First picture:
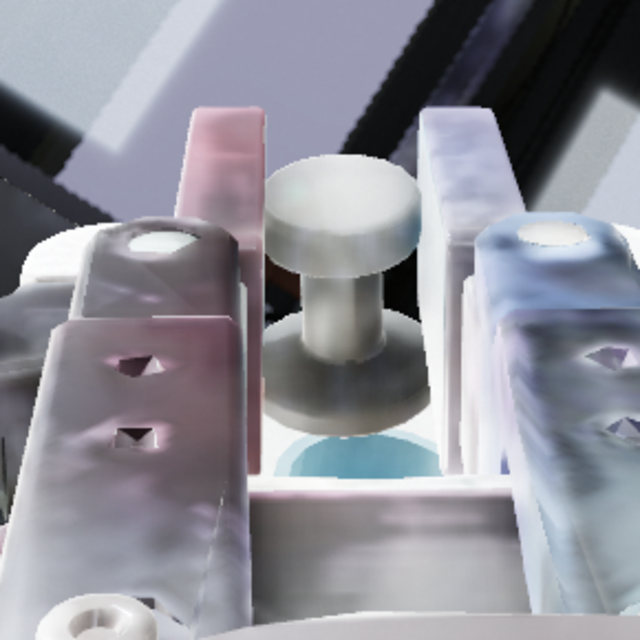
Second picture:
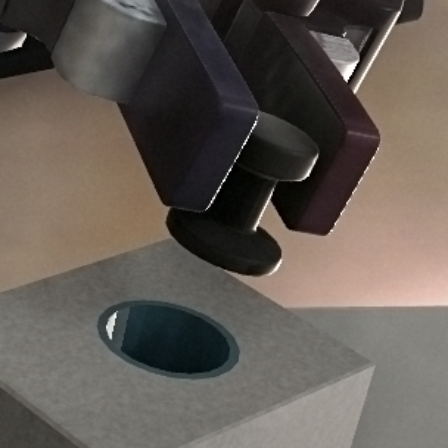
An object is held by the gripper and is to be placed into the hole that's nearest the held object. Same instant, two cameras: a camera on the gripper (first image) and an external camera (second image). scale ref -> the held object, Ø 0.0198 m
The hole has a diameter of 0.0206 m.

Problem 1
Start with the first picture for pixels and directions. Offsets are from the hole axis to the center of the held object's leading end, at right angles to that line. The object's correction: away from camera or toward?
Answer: Away from the camera.
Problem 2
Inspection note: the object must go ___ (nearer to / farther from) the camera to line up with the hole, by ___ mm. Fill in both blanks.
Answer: Farther from, 4.5 mm
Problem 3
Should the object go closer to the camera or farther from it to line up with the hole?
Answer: Farther
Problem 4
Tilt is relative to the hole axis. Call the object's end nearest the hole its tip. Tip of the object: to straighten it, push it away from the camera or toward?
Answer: Toward
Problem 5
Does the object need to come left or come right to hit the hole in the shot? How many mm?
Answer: Right, 6.4 mm
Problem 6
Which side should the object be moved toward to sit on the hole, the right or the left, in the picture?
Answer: right
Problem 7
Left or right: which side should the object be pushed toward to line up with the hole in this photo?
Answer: right
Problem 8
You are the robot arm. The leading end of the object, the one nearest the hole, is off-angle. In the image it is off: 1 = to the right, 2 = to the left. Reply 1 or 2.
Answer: 1
